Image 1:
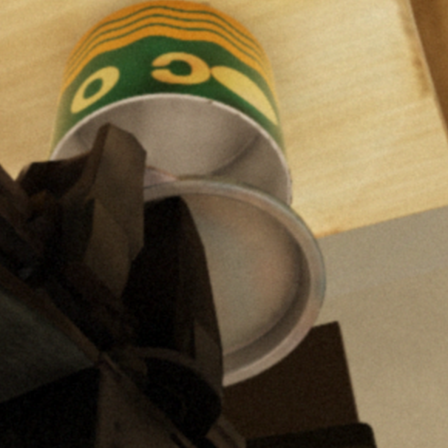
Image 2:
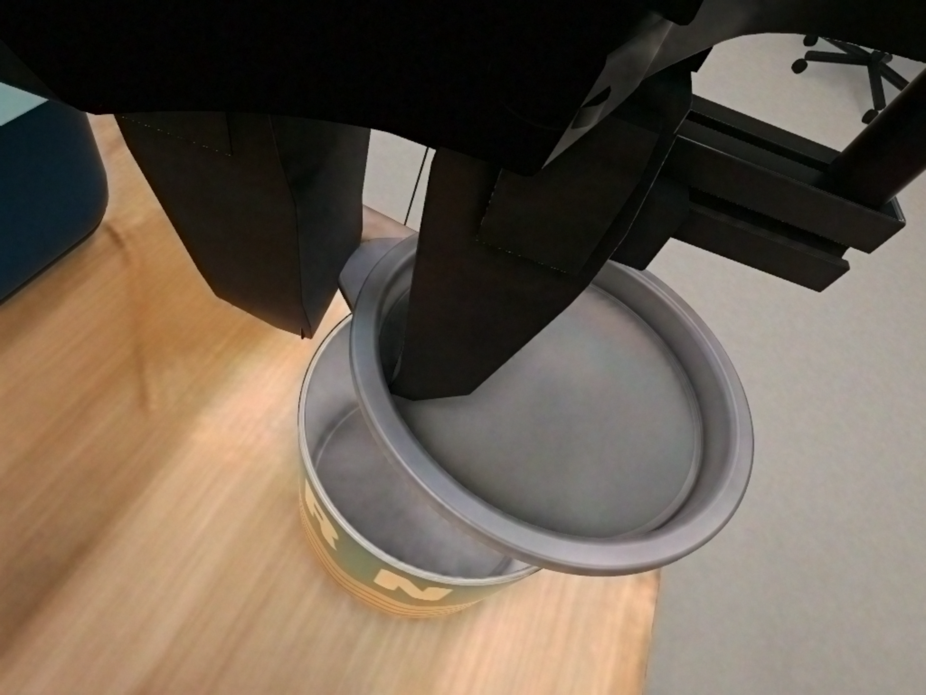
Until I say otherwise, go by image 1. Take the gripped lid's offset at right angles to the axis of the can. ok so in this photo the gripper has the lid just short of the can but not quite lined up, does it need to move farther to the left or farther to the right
farther to the left
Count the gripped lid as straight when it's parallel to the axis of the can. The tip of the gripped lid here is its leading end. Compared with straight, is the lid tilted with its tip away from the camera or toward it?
It's tilted with its tip away from the camera.
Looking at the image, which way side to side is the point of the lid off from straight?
Left
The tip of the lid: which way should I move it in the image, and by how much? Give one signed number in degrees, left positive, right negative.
-5°
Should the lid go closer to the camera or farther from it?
Closer
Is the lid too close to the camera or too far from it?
Too far
